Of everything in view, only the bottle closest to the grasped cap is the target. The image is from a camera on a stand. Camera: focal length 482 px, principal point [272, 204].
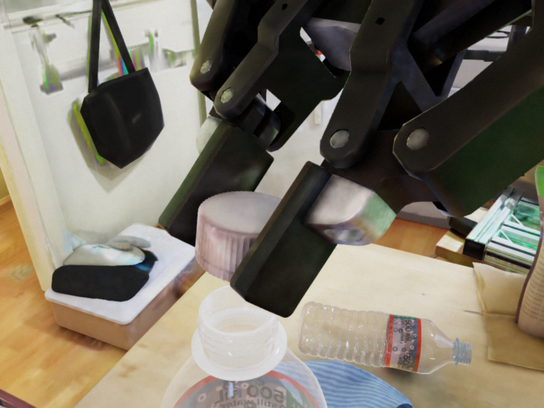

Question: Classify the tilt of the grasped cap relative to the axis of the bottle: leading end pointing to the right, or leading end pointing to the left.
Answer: left
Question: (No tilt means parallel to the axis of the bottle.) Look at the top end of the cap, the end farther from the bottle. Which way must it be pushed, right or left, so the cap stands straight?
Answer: Left
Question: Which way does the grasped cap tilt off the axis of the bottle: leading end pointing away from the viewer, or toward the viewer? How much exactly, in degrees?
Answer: 4° toward
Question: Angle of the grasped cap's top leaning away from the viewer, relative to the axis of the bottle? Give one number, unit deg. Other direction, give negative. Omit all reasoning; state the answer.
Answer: 4
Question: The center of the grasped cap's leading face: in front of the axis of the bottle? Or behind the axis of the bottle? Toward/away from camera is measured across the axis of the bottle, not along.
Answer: in front
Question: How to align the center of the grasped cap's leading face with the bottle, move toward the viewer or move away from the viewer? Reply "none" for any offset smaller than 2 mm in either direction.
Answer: none
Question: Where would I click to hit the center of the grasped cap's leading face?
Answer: [246, 255]
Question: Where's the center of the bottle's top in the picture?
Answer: [237, 308]
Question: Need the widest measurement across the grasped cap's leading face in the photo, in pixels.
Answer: 103
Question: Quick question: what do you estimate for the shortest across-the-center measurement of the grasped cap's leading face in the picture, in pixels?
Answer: 54
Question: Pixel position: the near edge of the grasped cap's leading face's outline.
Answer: [249, 285]
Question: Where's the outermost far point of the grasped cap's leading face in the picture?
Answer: [243, 230]
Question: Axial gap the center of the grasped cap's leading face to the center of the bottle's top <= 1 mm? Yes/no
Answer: no
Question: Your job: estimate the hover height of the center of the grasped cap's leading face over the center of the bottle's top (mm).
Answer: 21.3
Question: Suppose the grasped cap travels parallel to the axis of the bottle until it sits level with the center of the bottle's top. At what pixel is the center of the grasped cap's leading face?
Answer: [249, 310]
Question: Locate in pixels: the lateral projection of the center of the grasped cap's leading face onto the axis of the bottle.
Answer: [233, 254]
